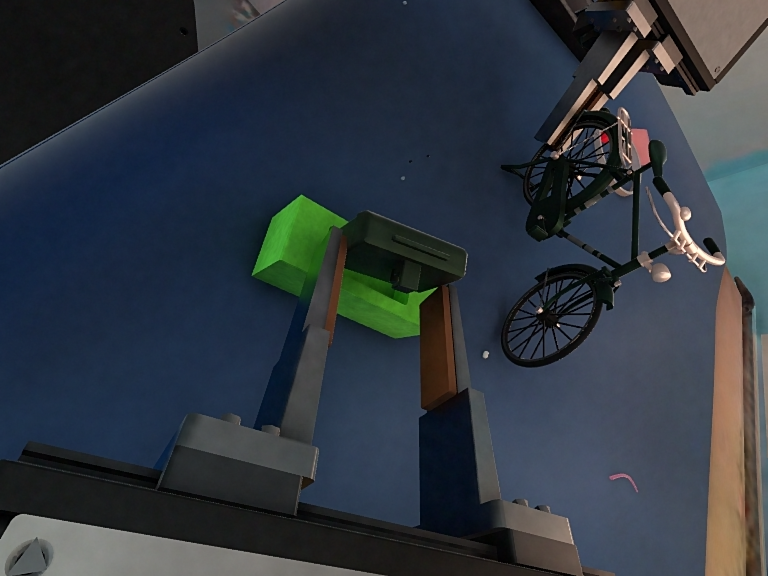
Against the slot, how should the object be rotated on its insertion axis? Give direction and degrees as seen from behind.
Clockwise 5°

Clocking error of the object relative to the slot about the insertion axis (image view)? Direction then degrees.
CCW 5 deg

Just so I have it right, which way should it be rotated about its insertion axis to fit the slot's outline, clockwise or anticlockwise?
Clockwise

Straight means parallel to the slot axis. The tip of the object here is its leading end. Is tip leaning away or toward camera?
away

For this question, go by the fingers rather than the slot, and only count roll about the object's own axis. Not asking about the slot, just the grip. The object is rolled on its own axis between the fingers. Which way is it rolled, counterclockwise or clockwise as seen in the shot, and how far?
Counterclockwise, 7°

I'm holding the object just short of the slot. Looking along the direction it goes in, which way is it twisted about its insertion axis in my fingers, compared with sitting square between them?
Counterclockwise

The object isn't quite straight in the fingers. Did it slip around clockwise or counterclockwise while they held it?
It slipped around counterclockwise, 7 degrees.

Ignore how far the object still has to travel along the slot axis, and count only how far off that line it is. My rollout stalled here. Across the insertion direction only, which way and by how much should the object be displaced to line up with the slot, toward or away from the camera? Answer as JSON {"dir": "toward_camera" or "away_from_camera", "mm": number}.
{"dir": "away_from_camera", "mm": 4.3}

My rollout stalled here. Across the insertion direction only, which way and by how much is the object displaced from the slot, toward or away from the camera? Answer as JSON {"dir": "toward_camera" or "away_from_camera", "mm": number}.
{"dir": "toward_camera", "mm": 4.3}
